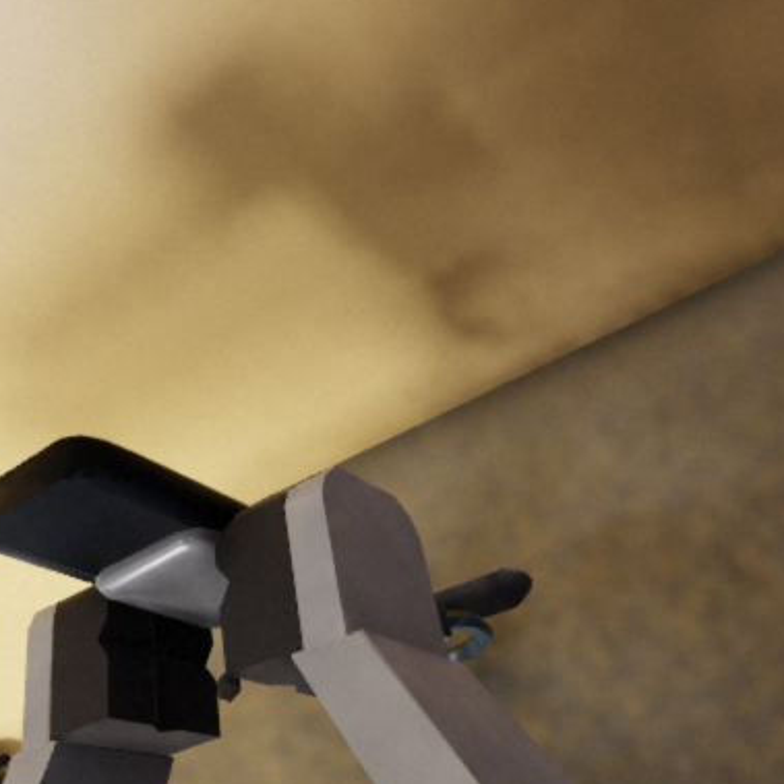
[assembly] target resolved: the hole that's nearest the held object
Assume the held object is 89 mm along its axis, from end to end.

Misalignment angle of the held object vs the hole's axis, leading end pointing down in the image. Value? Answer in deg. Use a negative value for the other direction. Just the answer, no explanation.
-1

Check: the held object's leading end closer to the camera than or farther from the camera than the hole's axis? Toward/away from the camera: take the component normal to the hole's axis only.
closer

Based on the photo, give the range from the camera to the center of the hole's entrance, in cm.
15.6 cm

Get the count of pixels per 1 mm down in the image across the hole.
5.9

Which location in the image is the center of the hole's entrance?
(473, 600)

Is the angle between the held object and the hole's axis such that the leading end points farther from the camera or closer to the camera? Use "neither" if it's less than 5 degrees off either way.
neither

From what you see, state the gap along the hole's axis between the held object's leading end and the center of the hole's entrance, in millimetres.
2.3

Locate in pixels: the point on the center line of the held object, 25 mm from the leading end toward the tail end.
(377, 625)

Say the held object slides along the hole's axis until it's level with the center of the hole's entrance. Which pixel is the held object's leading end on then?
(465, 659)

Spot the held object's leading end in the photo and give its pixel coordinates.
(459, 656)
